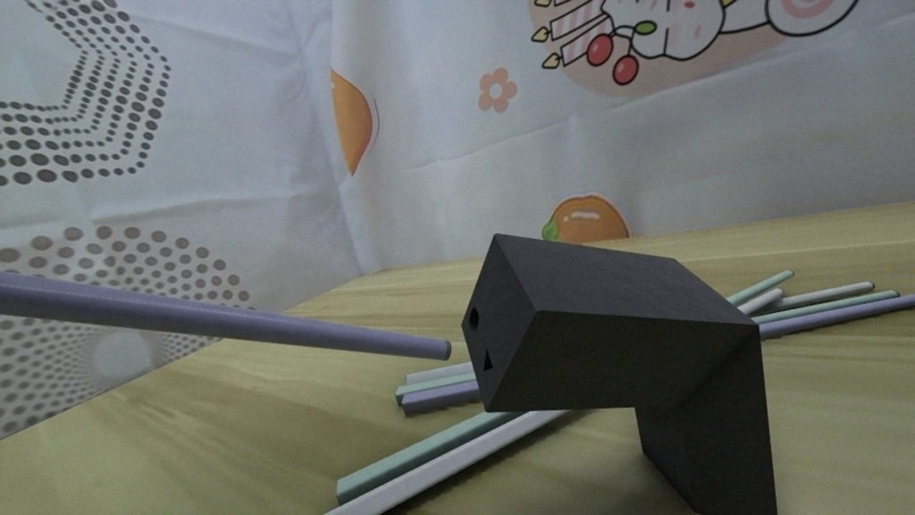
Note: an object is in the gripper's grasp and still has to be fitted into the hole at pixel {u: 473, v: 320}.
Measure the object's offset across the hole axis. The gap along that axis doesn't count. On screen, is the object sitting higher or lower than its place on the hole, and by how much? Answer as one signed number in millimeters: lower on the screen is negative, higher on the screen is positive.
-6.7 mm
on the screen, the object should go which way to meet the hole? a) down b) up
b
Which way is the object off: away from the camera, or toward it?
toward
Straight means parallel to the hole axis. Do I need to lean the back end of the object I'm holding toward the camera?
No.
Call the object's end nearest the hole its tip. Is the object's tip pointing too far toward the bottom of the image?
Yes
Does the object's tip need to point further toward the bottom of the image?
No
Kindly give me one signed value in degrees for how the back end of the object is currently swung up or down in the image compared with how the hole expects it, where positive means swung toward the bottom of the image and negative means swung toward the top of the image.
-6°
